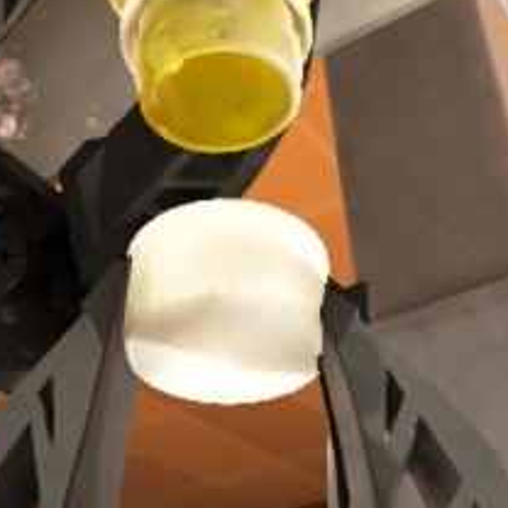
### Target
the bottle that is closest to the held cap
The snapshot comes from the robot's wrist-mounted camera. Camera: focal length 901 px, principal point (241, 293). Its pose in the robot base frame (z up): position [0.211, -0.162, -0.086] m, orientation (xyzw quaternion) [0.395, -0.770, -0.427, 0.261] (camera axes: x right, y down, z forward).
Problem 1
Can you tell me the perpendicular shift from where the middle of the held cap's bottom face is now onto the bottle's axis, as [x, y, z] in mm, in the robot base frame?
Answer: [9.4, -6.0, 0.0]
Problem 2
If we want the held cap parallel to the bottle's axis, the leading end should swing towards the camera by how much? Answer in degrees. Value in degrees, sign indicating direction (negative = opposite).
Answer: 7
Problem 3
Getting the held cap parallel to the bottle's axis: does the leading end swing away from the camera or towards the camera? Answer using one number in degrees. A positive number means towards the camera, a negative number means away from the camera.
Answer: 7
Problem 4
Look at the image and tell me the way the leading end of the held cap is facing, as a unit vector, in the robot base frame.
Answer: [-0.13, 0.01, -0.99]
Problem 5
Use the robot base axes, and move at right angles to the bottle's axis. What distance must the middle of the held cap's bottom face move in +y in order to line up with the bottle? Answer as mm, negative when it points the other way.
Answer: -6
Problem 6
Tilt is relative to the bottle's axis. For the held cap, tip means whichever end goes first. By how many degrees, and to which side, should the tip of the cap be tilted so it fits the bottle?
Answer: 4° to the left
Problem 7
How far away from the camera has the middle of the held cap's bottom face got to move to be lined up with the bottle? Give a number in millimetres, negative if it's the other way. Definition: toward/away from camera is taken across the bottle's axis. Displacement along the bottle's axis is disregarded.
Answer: -11
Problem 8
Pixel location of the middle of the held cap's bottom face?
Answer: (227, 265)
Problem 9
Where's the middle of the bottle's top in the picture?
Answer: (217, 102)
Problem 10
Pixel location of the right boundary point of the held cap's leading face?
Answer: (327, 264)
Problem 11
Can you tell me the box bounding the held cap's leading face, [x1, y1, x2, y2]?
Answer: [128, 197, 327, 322]
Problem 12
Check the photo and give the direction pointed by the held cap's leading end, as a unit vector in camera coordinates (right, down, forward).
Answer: [0.00, -0.80, 0.59]
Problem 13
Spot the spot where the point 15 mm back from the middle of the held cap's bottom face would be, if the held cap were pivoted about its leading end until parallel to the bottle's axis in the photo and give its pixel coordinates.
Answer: (233, 351)
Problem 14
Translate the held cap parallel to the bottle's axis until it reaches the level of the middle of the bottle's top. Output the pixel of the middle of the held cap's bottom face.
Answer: (219, 147)
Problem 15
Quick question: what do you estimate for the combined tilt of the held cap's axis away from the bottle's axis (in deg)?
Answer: 8°
